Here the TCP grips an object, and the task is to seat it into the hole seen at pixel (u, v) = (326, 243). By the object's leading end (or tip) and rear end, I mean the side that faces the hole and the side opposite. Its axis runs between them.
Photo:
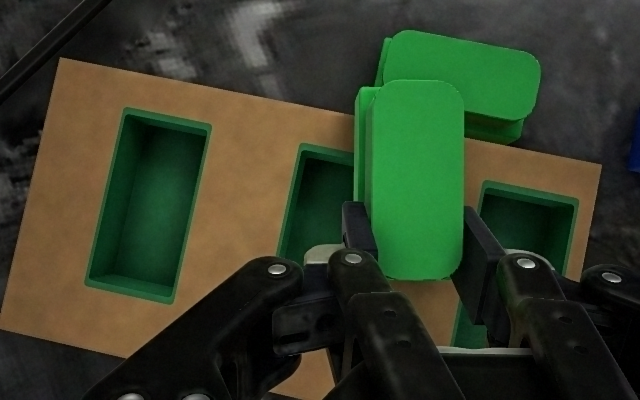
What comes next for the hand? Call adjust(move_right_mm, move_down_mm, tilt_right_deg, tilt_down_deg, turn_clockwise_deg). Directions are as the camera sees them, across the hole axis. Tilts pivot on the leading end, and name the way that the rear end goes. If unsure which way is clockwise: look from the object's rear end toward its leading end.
adjust(-25.4, 20.5, -4, -1, 11)
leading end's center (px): (397, 186)
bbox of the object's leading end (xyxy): [352, 98, 441, 274]
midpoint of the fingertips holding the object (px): (404, 229)
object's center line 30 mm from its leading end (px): (414, 180)
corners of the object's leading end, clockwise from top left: (354, 98), (441, 100), (439, 274), (352, 273)
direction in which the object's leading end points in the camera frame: [-0.03, 0.03, 1.00]
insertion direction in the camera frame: [0.05, 0.05, 1.00]

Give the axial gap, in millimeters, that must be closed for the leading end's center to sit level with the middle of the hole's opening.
Unclear when looking along the axis: probably 1 to 21 mm. A side view would settle it.
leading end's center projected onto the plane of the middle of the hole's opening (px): (396, 187)
